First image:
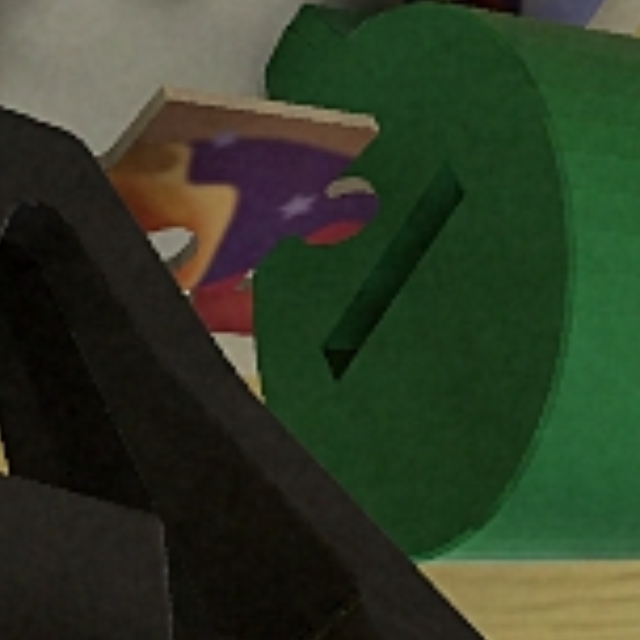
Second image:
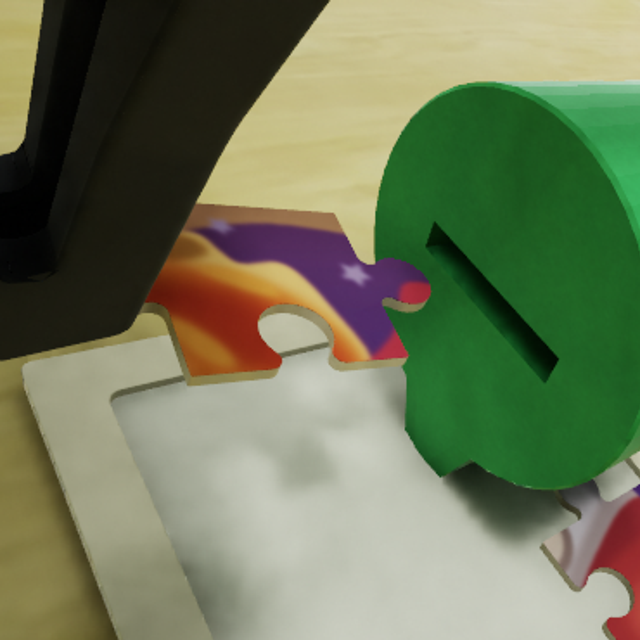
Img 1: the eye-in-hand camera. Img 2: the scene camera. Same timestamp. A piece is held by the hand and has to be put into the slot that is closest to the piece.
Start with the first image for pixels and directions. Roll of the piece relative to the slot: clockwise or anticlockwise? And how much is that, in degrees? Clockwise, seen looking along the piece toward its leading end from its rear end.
Clockwise, 5 degrees
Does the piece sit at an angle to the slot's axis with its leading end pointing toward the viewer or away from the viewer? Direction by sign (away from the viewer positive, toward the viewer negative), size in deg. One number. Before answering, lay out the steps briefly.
Leading end at (366, 214)
30 mm back along its center line: (163, 194)
If it were straight, that would be at (134, 191)
The difference has a component of 24.3 px toward the viewer
At about 4.23 px/mm, that's 24.3 / 4.23 = 5.7 mm
Its rear end leans asin(5.7 / 30) = 11° that way, so its leading end points away from the viewer
So: 11
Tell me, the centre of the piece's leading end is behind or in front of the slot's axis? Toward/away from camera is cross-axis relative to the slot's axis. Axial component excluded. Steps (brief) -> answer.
The first image: leading end at (366, 214), slot at (389, 274)
The second image: leading end at (425, 284), slot at (487, 299)
Let g be the gap along the axis, d the offset away from the first image's camera, and s the offset downward in the first image
s ≈ -6.7 mm
In the first image it looks 3.1 mm out along the axis: 0.82 g + 0.57 d + 0.01 s = 3.1
In the second image it looks -4.9 mm across the axis (down is positive): 0.99 d + 0.15 s = -4.9
Solving: g = 6.6 mm, d = -3.9 mm
So: In front
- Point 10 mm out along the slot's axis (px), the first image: (318, 268)
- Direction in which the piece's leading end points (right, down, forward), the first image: [0.75, 0.14, 0.64]
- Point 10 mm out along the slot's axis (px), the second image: (438, 313)
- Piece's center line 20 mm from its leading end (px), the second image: (308, 285)
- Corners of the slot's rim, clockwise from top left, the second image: (434, 220), (559, 358), (545, 384), (425, 247)
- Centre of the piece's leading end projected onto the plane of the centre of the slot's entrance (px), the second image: (457, 276)
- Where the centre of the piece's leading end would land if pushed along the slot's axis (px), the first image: (413, 219)
